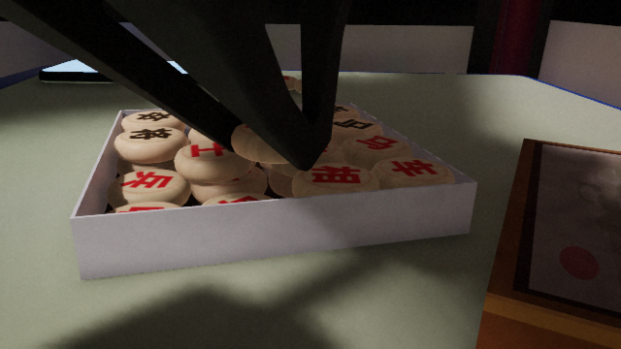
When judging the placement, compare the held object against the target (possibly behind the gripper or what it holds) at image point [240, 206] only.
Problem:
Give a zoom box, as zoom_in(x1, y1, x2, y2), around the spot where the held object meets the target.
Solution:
zoom_in(140, 50, 420, 330)
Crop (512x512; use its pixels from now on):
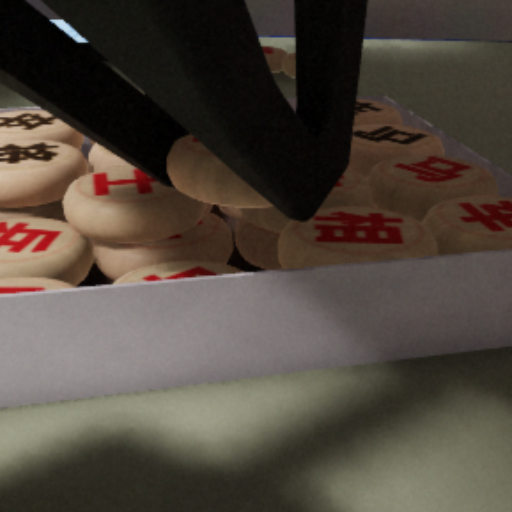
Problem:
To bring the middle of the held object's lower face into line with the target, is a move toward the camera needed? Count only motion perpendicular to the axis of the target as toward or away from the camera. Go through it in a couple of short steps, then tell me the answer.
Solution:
Leading end at [247, 187], target at [184, 286]
Gap along the axis ≈ 13.3 mm
Pushed straight on, it lands at [247, 259]
Its miss has a component of 25.0 px away from the camera
Scale that way ≈ 2.46 px/mm
Offset = 25.0 / 2.46 = 10.2 mm
=> Yes
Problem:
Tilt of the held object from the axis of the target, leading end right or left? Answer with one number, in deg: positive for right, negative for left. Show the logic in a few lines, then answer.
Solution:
Leading end at [247, 187]
10 mm back along its center line: [248, 129]
If it were straight, that would be at [247, 129]
The difference has a component of 0.9 px right
At about 6.08 px/mm, that's 0.9 / 6.08 = 0.1 mm
Its tail end leans asin(0.1 / 10) = 1° that way, so its leading end points left
=> -1
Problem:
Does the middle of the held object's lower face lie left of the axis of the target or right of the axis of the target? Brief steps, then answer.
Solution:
Leading end at [247, 187], target at [184, 286]
Gap along the axis ≈ 13.3 mm
Pushed straight on, it lands at [247, 259]
Its miss has a component of 63.8 px right
Scale that way ≈ 5.98 px/mm
Offset = 63.8 / 5.98 = 10.7 mm
=> Right
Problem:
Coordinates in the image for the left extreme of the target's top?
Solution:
[105, 288]
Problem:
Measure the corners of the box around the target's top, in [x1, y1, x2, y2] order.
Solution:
[106, 256, 261, 322]
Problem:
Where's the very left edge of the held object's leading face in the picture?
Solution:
[171, 187]
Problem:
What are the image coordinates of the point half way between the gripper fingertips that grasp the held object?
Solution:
[255, 177]
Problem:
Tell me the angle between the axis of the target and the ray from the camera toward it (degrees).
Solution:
65°
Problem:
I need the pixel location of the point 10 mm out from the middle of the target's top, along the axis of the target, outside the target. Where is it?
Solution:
[182, 228]
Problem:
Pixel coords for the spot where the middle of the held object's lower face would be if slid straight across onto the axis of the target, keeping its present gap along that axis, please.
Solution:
[181, 209]
